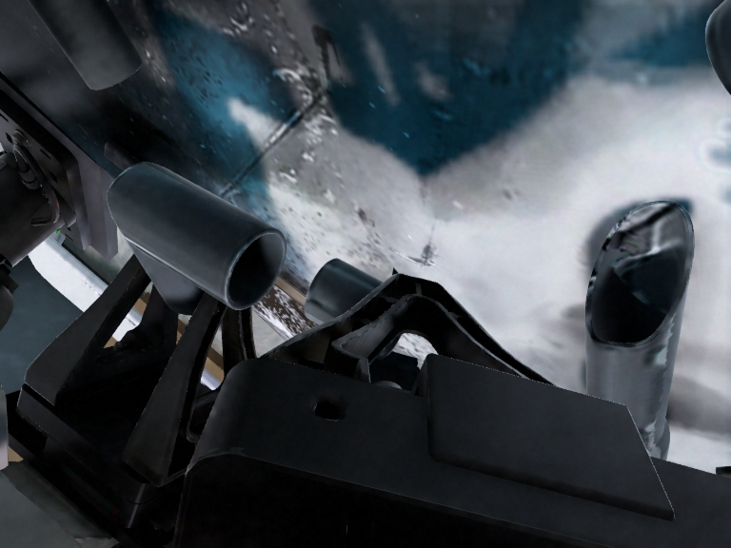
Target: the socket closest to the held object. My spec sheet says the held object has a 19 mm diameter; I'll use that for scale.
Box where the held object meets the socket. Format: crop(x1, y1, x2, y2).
crop(180, 130, 400, 350)
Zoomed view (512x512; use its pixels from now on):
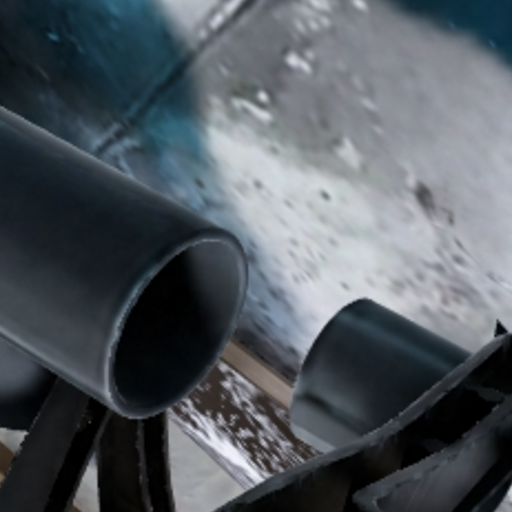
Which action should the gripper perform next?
Move the held object 5.1 mm down in the image and 4.9 mm farther from the camera. Then guide it straight in.
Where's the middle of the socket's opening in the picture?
(181, 325)
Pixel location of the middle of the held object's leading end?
(331, 366)
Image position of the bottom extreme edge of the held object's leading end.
(292, 435)
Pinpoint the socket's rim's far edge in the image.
(220, 347)
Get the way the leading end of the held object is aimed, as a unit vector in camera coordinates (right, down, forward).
[-0.83, -0.44, 0.35]
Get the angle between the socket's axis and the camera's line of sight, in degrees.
60
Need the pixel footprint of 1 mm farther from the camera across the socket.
3.9
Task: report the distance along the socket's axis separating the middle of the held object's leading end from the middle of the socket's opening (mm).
23.6
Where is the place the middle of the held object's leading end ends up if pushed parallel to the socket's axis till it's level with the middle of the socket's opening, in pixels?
(184, 282)
